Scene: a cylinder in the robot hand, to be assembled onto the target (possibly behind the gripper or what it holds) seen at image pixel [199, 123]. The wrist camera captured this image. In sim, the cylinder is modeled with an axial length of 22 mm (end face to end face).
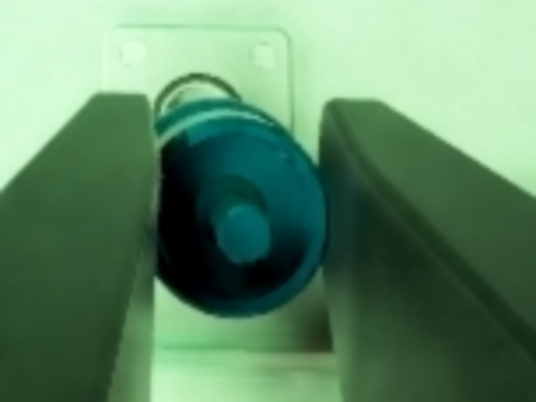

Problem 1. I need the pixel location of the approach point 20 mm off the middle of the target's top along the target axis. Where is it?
(201, 127)

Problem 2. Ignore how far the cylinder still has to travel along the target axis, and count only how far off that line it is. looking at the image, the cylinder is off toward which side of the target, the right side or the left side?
the right side

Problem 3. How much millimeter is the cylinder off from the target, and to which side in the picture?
1.2 mm to the right

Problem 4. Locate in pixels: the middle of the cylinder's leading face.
(215, 190)

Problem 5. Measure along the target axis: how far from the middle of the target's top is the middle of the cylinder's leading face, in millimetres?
Hard to tell when looking along the axis: probably 0 to 11 mm. A look from the side would settle it.

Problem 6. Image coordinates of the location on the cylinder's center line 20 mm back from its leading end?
(241, 228)

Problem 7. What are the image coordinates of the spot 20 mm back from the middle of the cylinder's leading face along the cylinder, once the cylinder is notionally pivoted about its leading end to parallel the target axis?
(221, 207)

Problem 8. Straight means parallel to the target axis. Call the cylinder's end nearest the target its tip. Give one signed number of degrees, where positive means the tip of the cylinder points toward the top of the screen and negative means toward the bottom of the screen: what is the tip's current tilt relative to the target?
4

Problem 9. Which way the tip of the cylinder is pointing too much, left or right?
It points too much to the left.

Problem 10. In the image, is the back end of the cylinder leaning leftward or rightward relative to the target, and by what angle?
Rightward, 4°

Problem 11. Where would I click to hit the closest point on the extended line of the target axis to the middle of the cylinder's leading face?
(199, 125)

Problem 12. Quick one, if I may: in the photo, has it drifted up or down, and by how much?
Down, 5.0 mm
